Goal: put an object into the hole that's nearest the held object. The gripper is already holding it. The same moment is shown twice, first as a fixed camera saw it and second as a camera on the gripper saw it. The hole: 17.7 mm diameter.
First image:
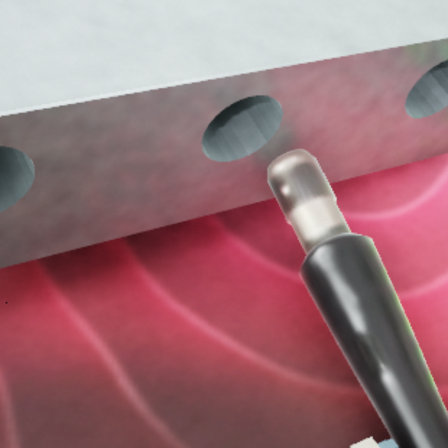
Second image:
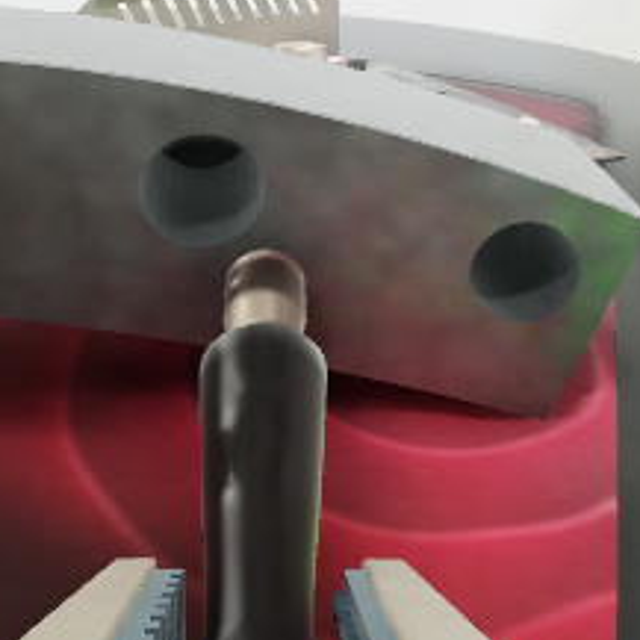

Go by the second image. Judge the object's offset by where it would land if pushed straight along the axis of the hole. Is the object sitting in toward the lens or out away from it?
out
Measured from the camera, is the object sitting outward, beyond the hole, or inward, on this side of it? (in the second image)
Outward
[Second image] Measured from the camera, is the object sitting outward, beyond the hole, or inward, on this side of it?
Outward
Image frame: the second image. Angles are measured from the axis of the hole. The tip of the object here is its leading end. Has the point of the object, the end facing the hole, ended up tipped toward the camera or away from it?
Toward the camera
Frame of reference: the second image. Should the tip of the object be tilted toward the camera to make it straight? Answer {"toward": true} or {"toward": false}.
{"toward": false}
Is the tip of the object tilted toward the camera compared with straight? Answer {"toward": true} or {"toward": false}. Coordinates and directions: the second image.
{"toward": true}
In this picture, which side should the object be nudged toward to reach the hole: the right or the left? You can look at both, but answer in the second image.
It should be nudged toward the left.
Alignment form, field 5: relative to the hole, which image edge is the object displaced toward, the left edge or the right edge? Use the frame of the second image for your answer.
Right edge
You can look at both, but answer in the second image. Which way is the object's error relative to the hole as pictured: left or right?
Right
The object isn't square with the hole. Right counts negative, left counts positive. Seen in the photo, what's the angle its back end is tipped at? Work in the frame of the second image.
5°
